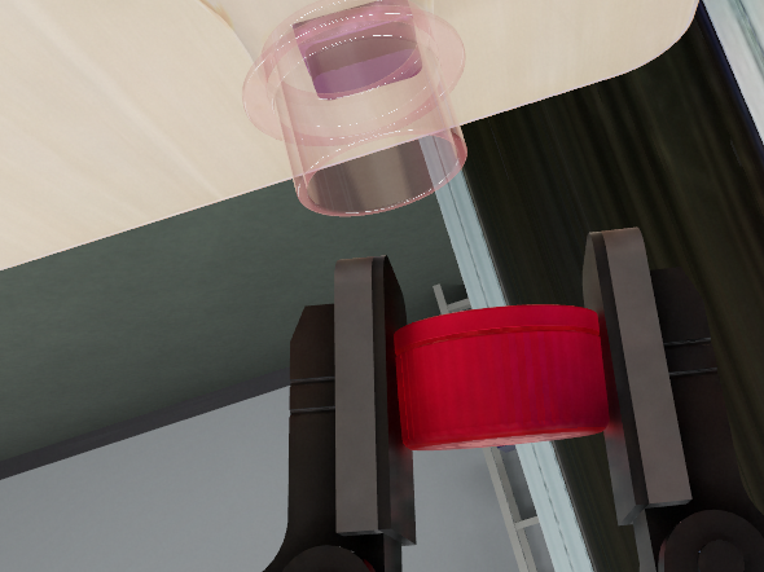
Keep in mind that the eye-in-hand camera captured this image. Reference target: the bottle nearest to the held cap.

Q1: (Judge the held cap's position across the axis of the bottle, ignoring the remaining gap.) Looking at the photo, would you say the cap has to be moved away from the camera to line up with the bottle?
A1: No
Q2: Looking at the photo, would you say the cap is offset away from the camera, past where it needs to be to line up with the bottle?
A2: Yes
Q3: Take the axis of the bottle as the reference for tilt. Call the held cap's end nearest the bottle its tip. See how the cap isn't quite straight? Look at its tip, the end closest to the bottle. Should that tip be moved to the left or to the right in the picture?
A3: Left
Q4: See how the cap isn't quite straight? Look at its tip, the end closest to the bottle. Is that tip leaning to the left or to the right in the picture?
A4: Right
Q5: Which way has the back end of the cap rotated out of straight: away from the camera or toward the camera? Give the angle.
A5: Away from the camera, 3°
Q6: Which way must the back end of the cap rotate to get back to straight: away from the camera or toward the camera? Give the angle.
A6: Toward the camera, 3°
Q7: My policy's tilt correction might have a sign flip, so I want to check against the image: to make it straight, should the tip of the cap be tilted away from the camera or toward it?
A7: The tip should be tilted away from the camera.
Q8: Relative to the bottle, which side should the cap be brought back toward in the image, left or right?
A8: Left
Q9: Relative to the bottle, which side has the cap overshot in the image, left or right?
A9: Right
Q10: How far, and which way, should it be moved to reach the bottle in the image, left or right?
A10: 8.8 mm left
